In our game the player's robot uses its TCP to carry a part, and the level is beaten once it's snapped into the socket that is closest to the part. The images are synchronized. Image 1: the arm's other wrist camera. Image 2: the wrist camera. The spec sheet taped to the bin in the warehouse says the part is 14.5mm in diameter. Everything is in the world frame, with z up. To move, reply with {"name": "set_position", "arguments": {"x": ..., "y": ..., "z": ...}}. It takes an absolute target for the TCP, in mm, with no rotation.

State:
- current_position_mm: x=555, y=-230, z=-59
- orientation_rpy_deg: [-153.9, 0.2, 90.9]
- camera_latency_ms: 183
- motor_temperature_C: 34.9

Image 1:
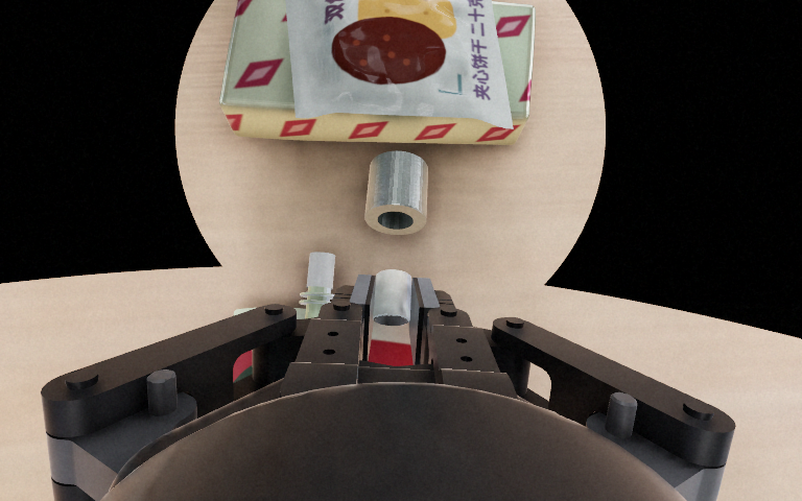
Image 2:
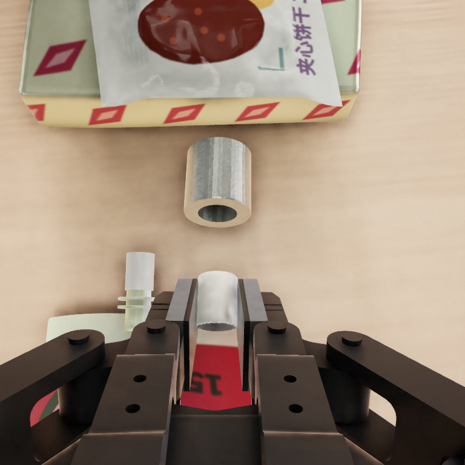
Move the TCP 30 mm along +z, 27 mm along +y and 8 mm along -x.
{"name": "set_position", "arguments": {"x": 547, "y": -203, "z": -29}}
